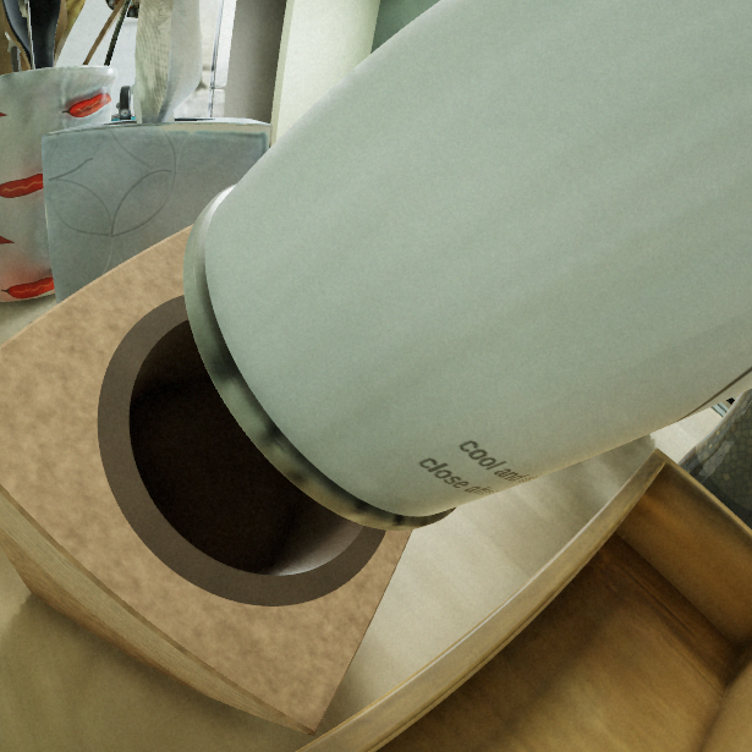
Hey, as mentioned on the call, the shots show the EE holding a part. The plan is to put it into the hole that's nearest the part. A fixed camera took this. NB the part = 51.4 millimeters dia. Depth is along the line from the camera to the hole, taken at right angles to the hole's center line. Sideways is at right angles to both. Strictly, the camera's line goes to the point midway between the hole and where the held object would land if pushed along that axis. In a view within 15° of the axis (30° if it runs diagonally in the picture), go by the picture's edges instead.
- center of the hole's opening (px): (270, 431)
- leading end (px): (356, 339)
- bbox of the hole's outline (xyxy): [128, 310, 378, 574]
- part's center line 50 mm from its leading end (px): (703, 133)
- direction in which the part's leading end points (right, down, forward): [-0.70, 0.36, 0.62]
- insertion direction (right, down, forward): [-0.59, 0.33, 0.73]
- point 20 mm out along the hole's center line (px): (327, 389)
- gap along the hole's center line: 36.1 mm
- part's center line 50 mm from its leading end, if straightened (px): (702, 99)
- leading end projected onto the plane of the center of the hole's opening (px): (238, 433)
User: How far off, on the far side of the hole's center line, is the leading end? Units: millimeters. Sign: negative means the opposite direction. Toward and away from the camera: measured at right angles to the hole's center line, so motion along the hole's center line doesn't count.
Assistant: -6.2
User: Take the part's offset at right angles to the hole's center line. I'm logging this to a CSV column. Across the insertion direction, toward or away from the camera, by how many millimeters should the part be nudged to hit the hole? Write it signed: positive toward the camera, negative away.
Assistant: -6.2
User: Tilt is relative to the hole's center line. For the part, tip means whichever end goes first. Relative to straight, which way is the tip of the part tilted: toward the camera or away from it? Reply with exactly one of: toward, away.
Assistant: toward
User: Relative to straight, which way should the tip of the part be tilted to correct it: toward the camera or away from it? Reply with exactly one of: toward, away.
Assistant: away
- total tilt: 9 degrees
